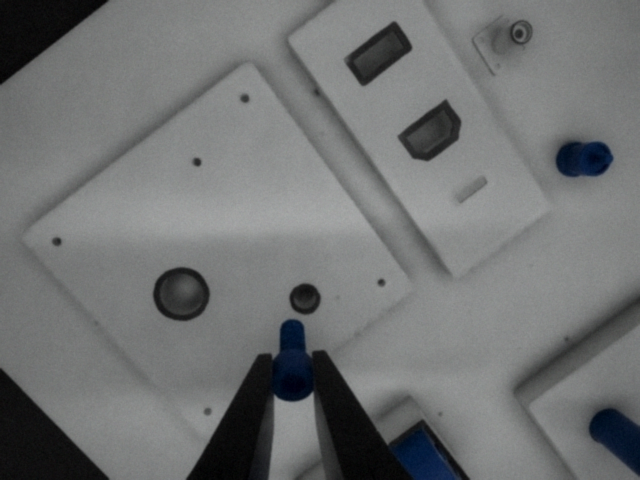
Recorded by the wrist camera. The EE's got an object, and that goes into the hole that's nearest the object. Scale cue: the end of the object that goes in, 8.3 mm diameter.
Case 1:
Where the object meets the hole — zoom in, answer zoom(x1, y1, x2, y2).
zoom(250, 250, 390, 390)
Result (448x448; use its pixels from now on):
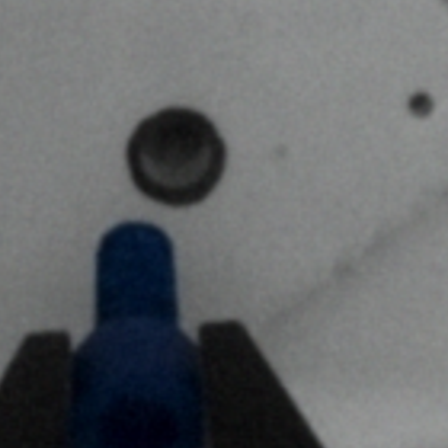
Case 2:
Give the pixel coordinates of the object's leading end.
[134, 250]
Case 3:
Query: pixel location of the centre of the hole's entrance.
[176, 157]
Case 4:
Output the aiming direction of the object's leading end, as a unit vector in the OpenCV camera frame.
[-0.08, -0.37, 0.93]
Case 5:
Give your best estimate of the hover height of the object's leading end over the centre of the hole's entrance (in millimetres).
28 mm
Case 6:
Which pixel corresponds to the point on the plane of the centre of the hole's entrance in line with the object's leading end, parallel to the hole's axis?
[130, 173]
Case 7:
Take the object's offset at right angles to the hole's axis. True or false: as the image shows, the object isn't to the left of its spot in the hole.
False
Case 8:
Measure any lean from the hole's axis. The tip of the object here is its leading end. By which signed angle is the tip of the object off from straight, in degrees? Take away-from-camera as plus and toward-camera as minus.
-13°
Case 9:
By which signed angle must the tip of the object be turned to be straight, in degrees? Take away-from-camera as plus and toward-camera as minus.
+13°
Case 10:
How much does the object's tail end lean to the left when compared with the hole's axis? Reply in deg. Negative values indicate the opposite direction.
+1
